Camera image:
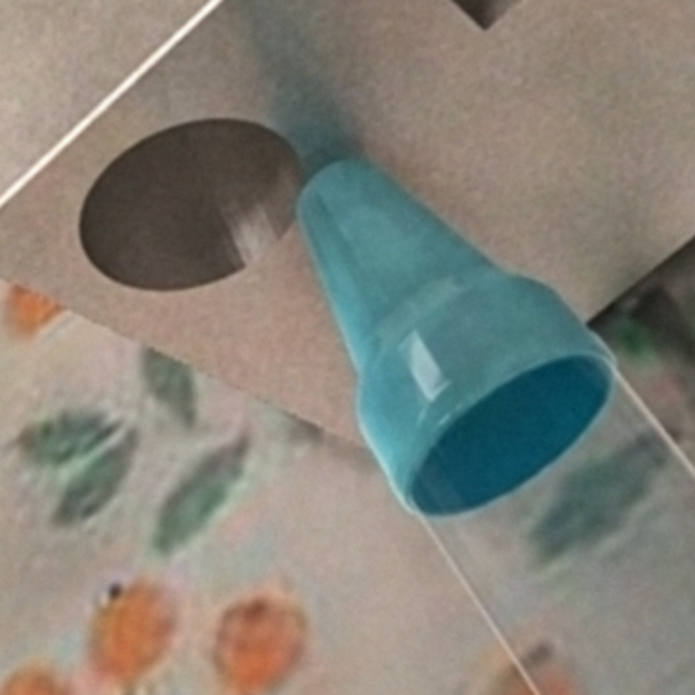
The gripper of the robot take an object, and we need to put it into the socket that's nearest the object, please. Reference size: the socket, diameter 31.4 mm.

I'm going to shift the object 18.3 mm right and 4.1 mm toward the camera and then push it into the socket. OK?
No. That move goes the wrong way. Swing the object's back end 6.9° left and 6.0° toward the camera, pivoting on its leading end. Move the object 18.3 mm left and 4.1 mm toward the camera. Then slide it straight in.
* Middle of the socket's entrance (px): [194, 208]
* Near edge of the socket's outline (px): [153, 133]
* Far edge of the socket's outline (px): [231, 275]
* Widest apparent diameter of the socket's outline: 234 px
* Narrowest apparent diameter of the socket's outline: 160 px
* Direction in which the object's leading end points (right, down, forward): [-0.52, -0.70, 0.50]
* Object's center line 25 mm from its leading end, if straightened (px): [403, 318]
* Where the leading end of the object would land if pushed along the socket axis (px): [324, 170]
